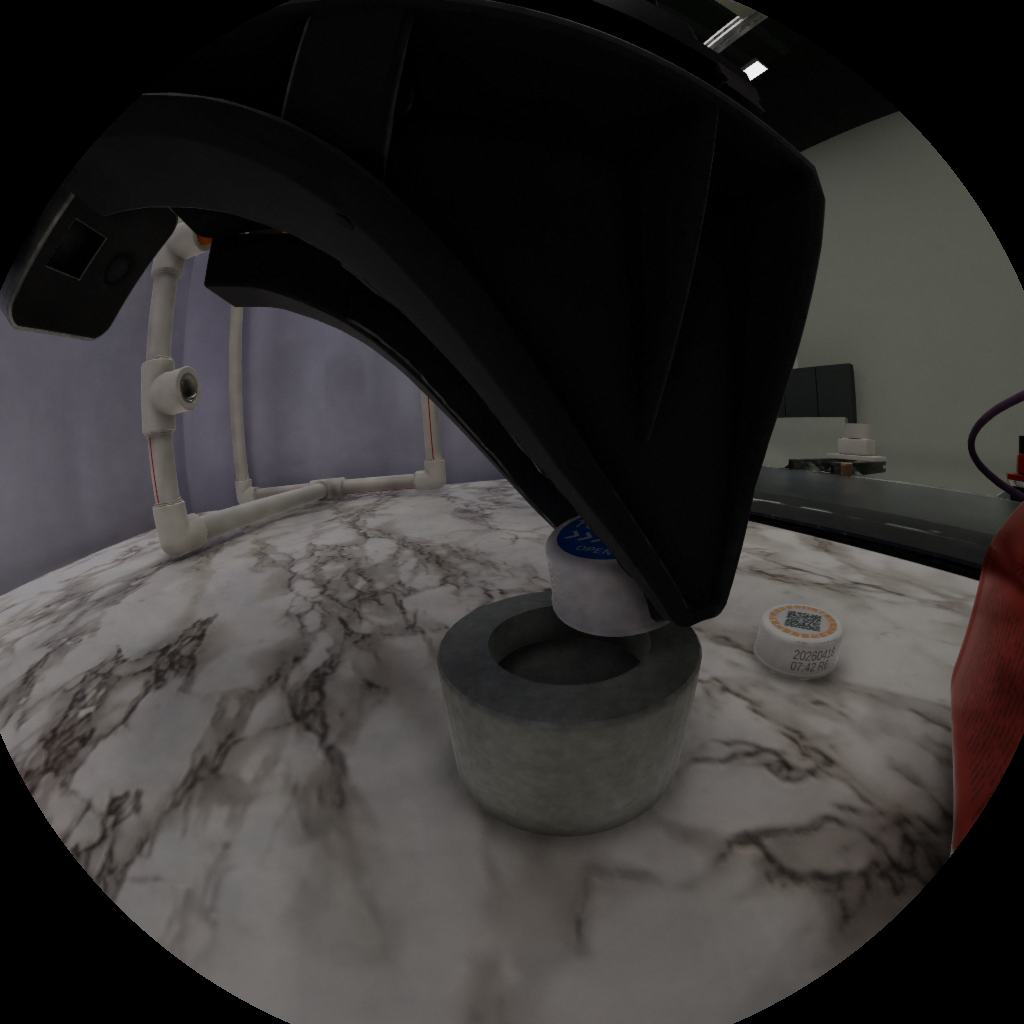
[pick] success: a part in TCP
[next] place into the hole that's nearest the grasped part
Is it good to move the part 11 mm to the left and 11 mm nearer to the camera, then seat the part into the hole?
Not yet. Tilt the part's back end 6.6° to the right and 10.3° further from the camera, pivoting on its leading end. Then make that move, and slide it straight in.
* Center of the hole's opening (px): (569, 637)
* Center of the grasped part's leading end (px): (622, 592)
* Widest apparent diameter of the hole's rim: 163 px
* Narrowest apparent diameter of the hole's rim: 80 px
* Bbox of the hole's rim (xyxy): [488, 604, 650, 684]
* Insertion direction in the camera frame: [0.06, 0.98, 0.18]
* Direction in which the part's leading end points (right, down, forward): [0.21, 0.93, 0.32]
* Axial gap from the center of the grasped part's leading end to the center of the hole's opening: 5 mm
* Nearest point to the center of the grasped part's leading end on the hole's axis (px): (569, 614)
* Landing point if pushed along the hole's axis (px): (621, 613)
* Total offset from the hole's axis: 16 mm
